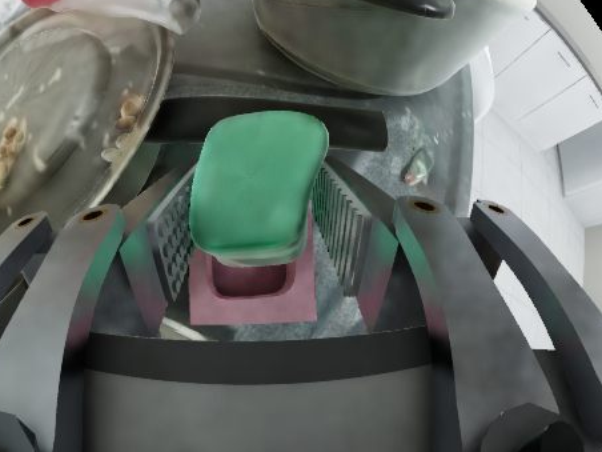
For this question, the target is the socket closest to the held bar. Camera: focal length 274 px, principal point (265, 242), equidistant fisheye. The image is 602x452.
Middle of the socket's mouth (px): (251, 246)
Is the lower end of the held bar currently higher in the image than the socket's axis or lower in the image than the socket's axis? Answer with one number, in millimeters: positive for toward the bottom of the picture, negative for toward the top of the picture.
-12.5
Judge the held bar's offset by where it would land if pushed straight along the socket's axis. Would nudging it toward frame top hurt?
Yes
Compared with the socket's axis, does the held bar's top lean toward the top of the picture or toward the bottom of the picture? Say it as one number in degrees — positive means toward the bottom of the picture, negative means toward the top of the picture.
2
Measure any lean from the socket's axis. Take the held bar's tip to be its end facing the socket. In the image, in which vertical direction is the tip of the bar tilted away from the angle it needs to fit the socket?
Up
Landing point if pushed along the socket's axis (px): (257, 221)
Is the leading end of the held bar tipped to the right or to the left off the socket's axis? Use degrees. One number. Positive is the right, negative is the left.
5
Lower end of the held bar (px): (259, 211)
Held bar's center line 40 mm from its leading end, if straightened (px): (270, 174)
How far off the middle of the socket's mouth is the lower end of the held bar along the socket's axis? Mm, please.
Unclear when looking along the axis: about 10 to 24 mm. A look from the side would help.
